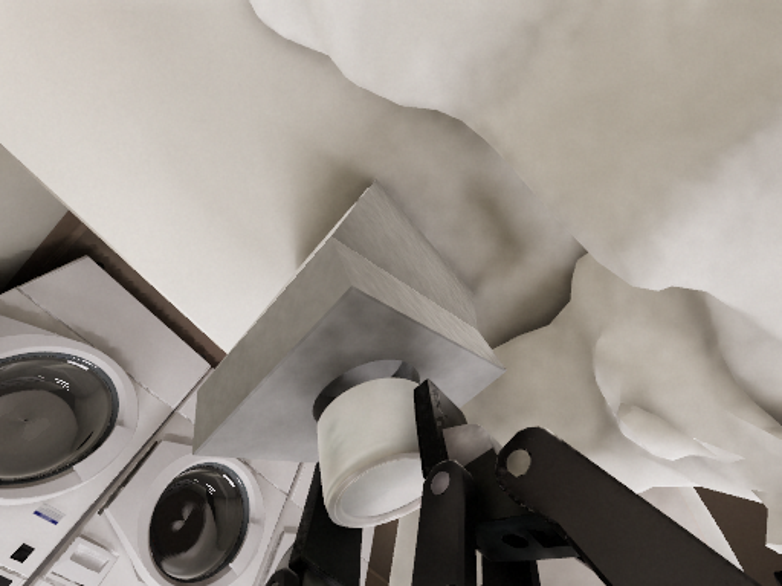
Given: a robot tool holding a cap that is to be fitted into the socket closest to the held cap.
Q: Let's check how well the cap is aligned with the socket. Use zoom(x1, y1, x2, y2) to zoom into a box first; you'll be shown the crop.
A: zoom(260, 320, 480, 540)
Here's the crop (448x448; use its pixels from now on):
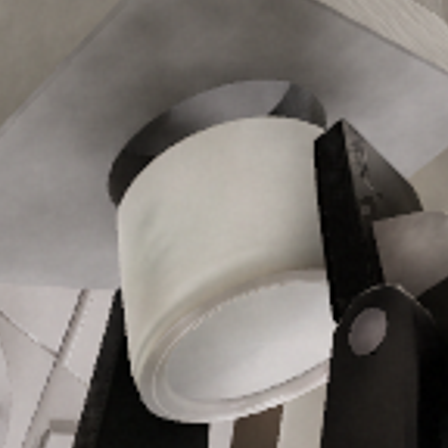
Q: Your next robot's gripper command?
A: Tilt the cap's rear end 4 degrees right and 7 degrees away from the camera, pivoting on its leading end. Move the cap 2.0 mm away from the camera. Then push it straight in.
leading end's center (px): (239, 198)
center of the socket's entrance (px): (224, 157)
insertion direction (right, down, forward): [-0.34, -0.62, 0.70]
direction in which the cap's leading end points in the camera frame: [-0.25, -0.56, 0.79]
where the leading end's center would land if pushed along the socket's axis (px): (223, 151)
